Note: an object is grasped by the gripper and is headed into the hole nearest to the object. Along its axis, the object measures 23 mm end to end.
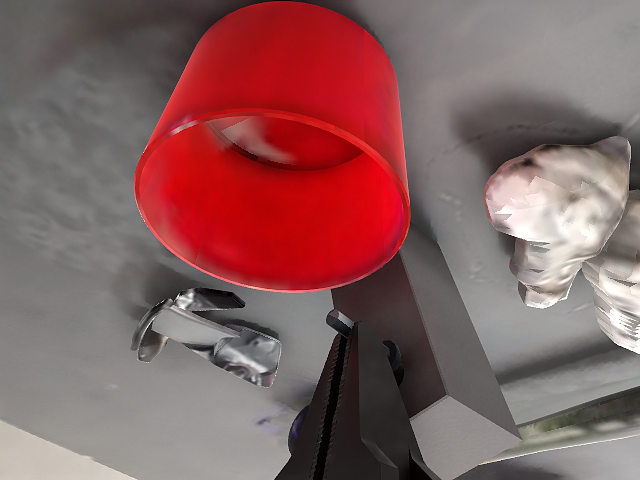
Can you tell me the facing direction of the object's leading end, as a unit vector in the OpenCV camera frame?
[0.68, 0.56, 0.48]
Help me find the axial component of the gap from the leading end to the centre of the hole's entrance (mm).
1.4
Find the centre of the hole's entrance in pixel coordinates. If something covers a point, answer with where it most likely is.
[390, 376]
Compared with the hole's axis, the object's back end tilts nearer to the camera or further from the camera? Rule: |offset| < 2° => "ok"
ok
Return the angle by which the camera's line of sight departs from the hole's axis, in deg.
48
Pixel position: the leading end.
[393, 362]
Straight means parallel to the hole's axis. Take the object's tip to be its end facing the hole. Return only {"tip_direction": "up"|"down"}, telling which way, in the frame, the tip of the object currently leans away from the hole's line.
{"tip_direction": "down"}
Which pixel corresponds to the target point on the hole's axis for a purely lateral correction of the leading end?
[386, 373]
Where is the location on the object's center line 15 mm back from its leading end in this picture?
[351, 331]
